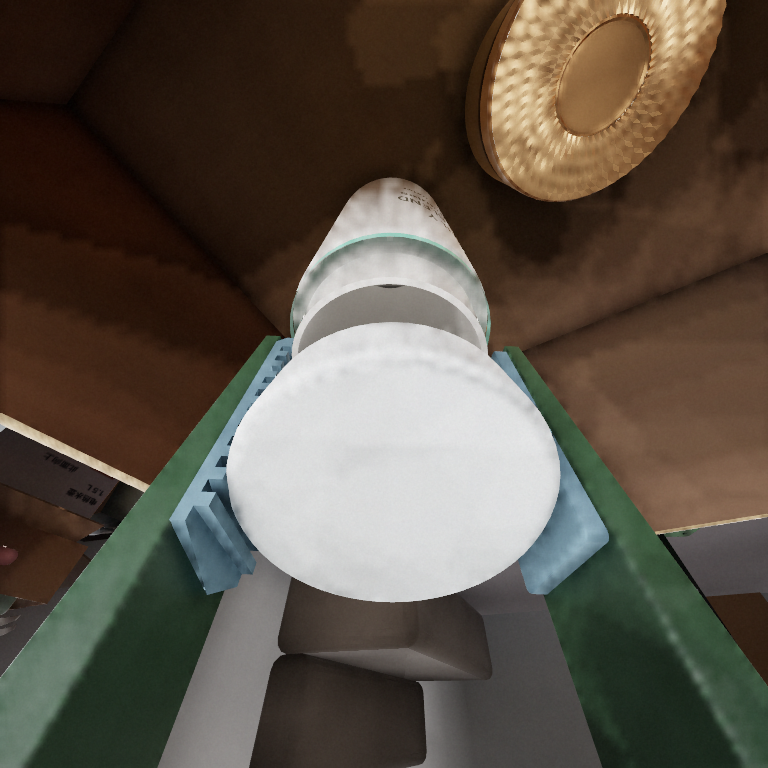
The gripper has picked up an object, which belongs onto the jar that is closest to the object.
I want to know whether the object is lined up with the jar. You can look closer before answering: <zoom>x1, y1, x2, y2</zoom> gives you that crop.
<zoom>210, 170, 610, 570</zoom>
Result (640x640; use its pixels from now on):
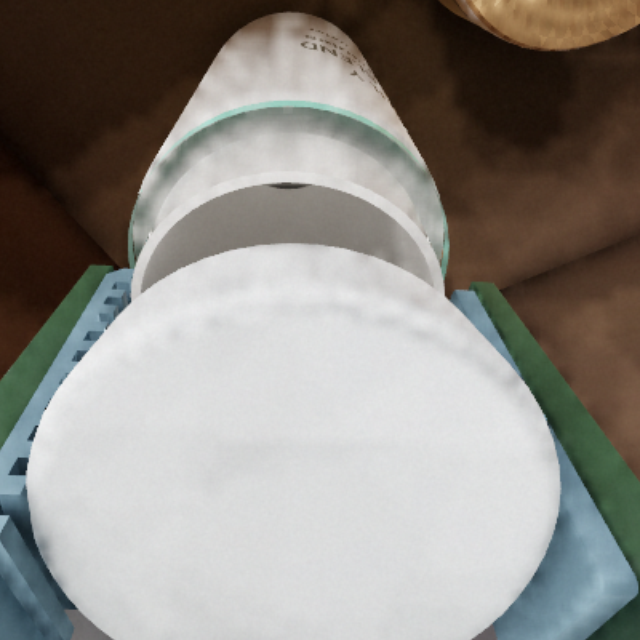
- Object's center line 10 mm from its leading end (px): (290, 500)

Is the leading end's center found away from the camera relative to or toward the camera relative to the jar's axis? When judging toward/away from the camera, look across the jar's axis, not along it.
Away
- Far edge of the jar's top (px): (286, 422)

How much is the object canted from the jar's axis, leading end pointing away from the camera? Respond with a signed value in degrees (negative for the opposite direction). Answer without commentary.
16

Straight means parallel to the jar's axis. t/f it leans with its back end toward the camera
true
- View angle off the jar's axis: 39 degrees
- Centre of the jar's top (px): (286, 323)
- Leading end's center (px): (289, 441)
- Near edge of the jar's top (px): (286, 169)
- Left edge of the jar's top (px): (132, 322)
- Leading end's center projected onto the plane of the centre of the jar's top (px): (289, 357)

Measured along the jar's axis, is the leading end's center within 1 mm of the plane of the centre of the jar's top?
No
